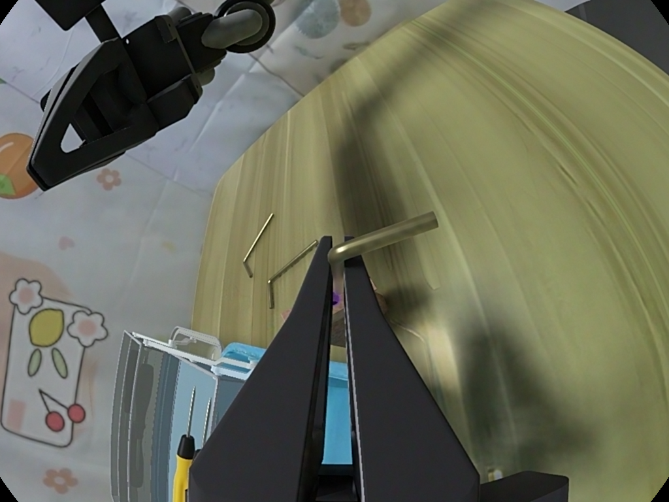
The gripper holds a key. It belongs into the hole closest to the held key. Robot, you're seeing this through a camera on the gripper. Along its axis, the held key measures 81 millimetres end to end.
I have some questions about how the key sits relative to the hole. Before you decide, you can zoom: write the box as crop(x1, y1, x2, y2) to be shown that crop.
crop(300, 250, 400, 350)
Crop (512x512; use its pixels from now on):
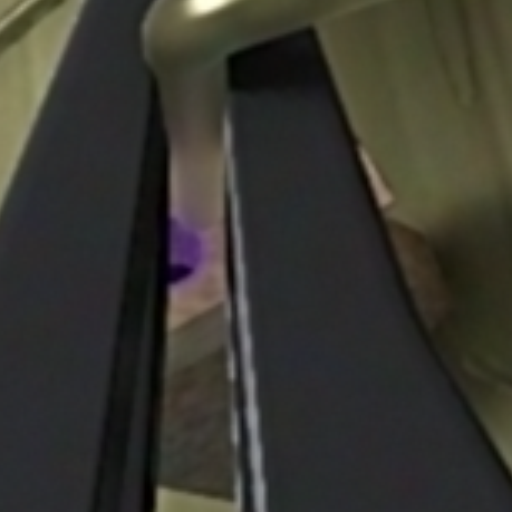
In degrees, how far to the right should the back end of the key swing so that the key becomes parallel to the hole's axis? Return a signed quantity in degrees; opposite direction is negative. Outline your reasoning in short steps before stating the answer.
Leading end at [200, 209]
50 mm back along its center line: [197, 104]
If it were straight, that would be at [188, 56]
The difference has a component of 9.4 px to the right
At about 15.42 px/mm, that's 9.4 / 15.42 = 0.6 mm
Its back end leans asin(0.6 / 50) = 1° that way, so its leading end points to the left
So: -1
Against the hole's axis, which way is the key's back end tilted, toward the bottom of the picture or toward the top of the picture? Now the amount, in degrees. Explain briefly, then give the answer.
Leading end at [200, 209]
50 mm back along its center line: [197, 104]
If it were straight, that would be at [188, 56]
The difference has a component of 46.8 px toward the bottom of the picture
At about 14.77 px/mm, that's 46.8 / 14.77 = 3.2 mm
Its back end leans asin(3.2 / 50) = 4° that way, so its leading end points toward the top of the picture
So: 4° down
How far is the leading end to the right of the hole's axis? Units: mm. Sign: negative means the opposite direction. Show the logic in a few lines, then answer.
Leading end at [200, 209], hole at [165, 251]
Gap along the axis ≈ 4.1 mm
Pushed straight in, it lands at [201, 217]
Its miss has a component of 35.9 px to the right
Scale that way ≈ 9.87 px/mm
Offset = 35.9 / 9.87 = 3.6 mm
So: 3.6
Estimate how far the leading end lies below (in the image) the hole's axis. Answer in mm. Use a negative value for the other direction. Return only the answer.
-3.5
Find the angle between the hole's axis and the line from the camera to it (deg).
10
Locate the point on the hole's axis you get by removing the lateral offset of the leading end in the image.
[164, 244]
